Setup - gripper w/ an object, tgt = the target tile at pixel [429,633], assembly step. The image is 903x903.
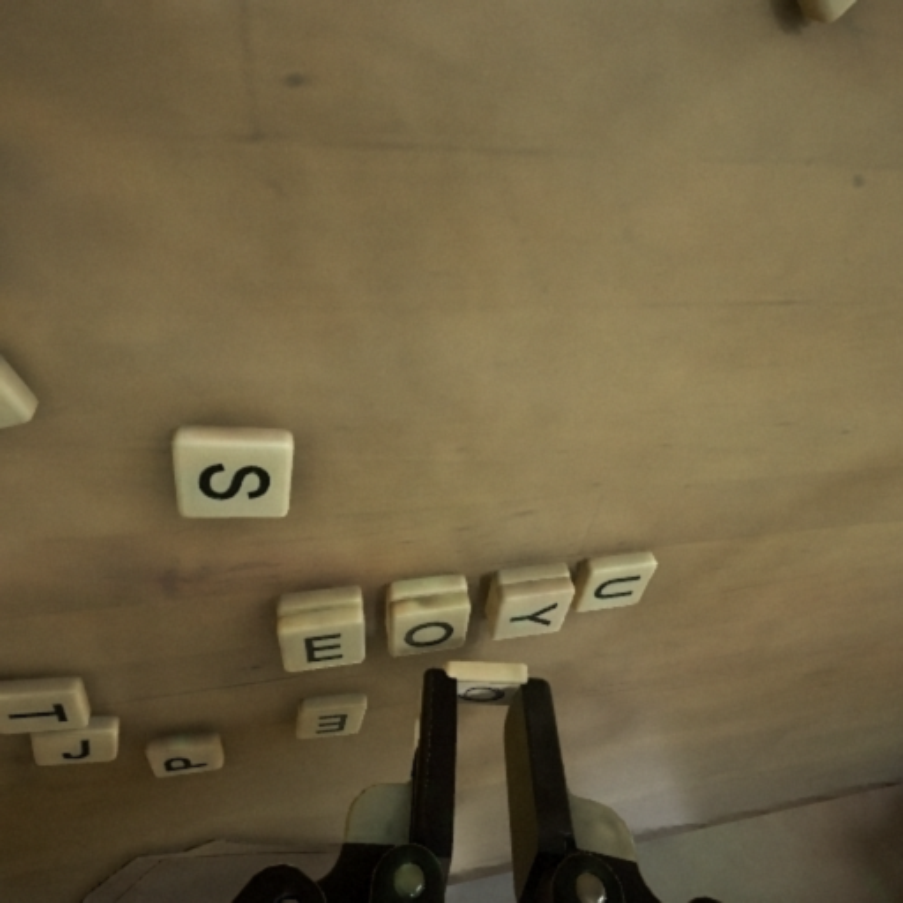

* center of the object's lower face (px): (481, 675)
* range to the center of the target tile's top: 15.0 cm
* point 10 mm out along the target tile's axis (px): (437, 673)
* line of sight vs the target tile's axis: 61°
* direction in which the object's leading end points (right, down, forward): [0.02, -0.79, 0.61]
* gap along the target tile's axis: 9.3 mm
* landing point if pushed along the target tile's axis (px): (472, 639)
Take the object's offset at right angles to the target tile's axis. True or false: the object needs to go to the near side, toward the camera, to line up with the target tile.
True
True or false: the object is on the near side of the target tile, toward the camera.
False
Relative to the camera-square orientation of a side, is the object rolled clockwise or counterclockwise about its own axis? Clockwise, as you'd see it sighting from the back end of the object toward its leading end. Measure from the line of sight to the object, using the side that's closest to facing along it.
clockwise
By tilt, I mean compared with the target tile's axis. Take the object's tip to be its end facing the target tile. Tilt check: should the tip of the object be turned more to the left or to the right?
left
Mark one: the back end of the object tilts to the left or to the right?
left
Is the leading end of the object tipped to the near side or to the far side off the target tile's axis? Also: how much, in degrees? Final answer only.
near side, 6°
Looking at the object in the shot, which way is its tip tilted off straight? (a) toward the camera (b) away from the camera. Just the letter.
a
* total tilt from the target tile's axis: 15°
